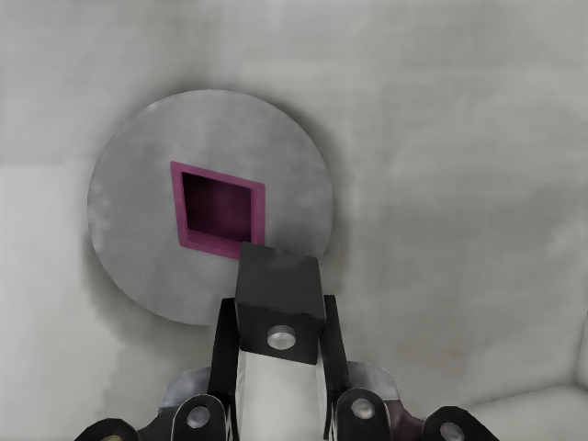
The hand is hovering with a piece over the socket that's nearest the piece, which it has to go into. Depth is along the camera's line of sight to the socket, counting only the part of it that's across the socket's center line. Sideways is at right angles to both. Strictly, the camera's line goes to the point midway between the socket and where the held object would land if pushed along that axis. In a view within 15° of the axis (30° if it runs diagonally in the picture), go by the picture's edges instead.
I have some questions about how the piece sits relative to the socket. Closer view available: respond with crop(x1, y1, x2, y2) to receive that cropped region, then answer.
crop(70, 90, 400, 420)
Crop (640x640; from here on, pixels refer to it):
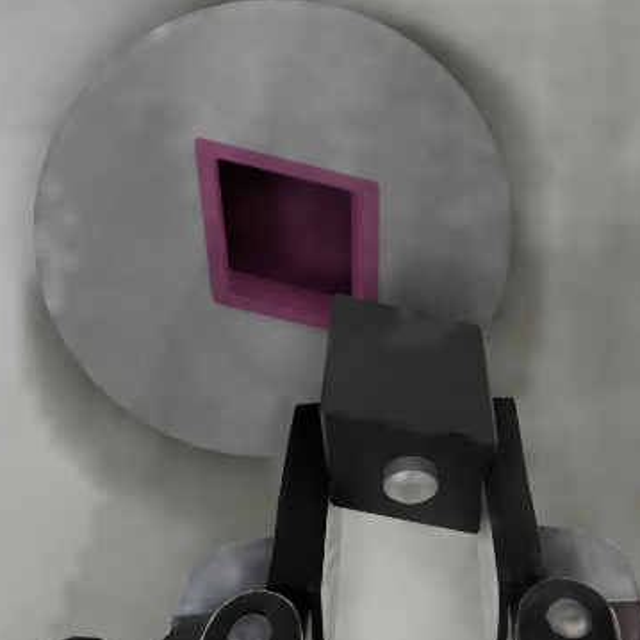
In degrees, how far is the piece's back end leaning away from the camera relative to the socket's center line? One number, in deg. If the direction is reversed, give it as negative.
19
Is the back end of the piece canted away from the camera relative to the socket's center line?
Yes
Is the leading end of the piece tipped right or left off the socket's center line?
Right
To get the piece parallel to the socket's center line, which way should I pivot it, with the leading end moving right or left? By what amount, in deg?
19 deg left
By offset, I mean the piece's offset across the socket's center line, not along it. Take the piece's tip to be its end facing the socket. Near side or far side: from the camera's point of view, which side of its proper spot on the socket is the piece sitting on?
Far side
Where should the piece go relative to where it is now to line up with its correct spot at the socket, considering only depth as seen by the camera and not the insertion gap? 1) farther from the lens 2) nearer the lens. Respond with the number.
2
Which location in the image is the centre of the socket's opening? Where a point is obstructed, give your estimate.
[292, 245]
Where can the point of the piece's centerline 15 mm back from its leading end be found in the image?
[406, 426]
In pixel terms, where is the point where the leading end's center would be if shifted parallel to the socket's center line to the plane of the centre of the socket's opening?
[390, 329]
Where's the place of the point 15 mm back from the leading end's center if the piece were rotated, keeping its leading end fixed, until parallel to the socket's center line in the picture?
[426, 394]
